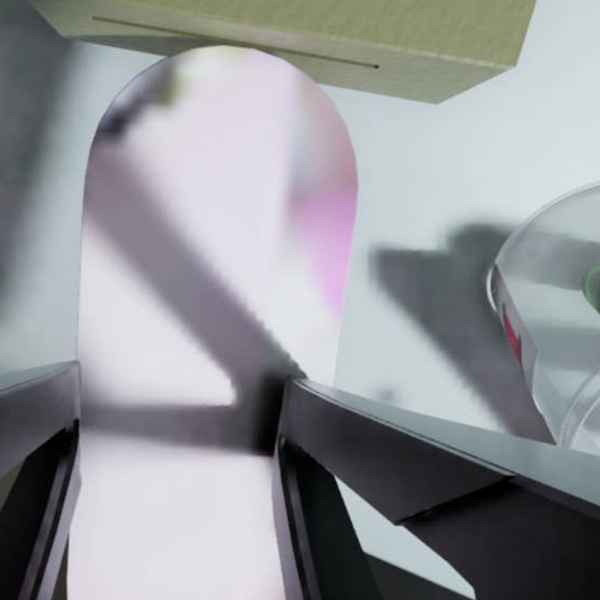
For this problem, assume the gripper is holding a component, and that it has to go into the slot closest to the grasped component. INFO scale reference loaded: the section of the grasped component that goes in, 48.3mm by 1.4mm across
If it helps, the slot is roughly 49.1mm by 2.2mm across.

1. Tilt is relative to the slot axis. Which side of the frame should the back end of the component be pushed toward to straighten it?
Left
